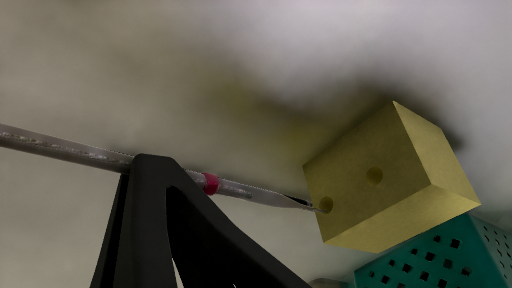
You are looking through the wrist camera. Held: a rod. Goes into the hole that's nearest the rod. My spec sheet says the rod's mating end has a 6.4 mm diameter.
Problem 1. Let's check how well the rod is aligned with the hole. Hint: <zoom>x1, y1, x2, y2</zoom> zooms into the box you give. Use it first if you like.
<zoom>260, 160, 360, 260</zoom>
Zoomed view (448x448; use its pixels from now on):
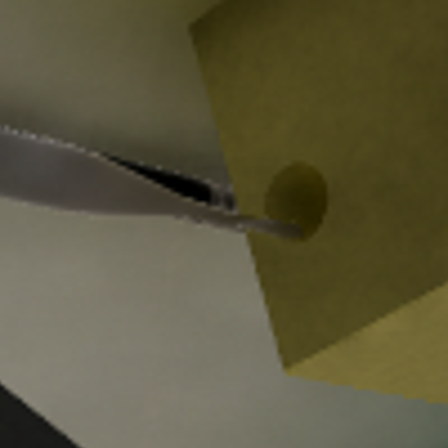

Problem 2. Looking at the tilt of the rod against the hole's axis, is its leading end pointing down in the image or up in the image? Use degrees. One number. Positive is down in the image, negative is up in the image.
-0.6
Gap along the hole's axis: 4 mm
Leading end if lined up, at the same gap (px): (273, 197)
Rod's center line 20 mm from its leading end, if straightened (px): (172, 201)
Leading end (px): (301, 234)

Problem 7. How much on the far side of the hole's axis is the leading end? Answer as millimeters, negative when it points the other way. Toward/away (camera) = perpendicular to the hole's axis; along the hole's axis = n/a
-5

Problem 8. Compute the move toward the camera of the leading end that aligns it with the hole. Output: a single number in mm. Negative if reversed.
-5
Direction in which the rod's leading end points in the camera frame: [0.74, 0.25, 0.62]
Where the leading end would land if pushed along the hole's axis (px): (323, 240)
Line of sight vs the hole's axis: 41.4°
